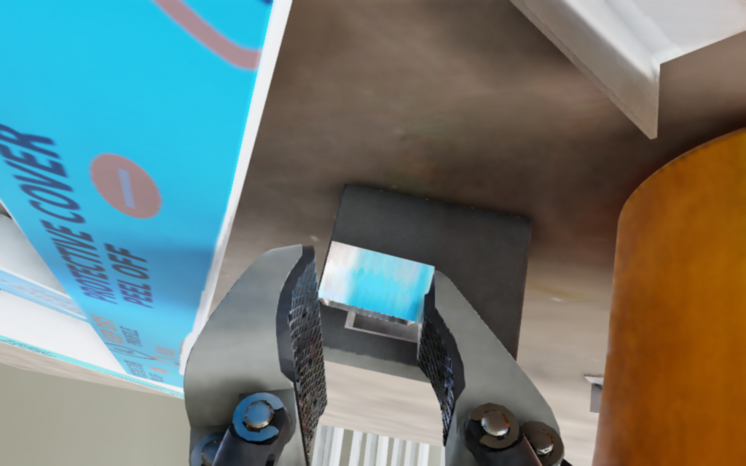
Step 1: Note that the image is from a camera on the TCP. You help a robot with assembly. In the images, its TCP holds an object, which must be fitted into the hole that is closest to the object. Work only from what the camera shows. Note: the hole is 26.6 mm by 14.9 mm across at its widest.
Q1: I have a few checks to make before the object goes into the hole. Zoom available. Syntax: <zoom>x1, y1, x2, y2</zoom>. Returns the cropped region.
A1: <zoom>260, 180, 520, 440</zoom>
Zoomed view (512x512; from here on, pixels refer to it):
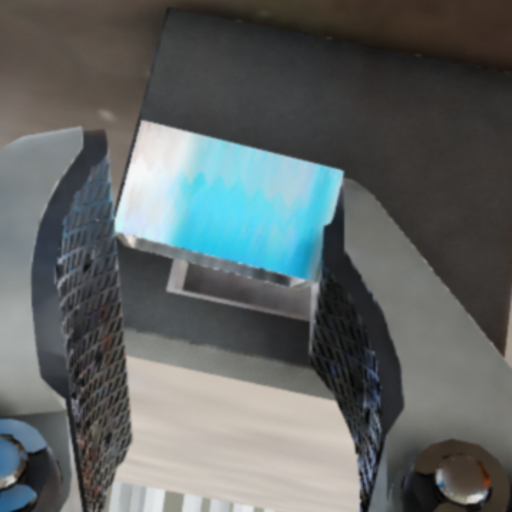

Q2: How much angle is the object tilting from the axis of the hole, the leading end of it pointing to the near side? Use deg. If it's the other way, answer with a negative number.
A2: -12

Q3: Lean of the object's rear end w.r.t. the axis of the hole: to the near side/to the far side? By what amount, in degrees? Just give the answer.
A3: near side, 12 degrees

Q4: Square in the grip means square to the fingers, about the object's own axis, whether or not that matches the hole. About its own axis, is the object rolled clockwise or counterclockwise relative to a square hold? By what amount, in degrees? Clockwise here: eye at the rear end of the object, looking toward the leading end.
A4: clockwise, 16 degrees

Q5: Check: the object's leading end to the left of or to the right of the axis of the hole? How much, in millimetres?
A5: left, 7 mm

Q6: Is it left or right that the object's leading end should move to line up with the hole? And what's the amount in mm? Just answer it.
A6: right, 7 mm

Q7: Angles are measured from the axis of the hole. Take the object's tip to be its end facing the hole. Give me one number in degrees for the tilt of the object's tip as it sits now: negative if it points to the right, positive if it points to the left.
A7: +2°

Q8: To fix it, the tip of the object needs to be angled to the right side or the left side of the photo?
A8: It needs to be angled to the right side.

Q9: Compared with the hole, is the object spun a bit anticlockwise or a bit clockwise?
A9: clockwise

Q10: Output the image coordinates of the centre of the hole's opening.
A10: (268, 260)

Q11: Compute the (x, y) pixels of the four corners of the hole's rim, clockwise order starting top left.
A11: (195, 198), (361, 232), (345, 325), (173, 288)

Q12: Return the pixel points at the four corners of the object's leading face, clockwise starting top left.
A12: (149, 152), (320, 195), (298, 290), (124, 245)

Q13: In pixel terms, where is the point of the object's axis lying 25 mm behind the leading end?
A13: (226, 200)

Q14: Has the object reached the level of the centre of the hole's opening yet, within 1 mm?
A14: no

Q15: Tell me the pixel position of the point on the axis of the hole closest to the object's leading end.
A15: (273, 226)

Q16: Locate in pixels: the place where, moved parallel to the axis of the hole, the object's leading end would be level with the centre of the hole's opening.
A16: (222, 254)

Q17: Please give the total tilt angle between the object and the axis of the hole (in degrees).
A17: 12 degrees
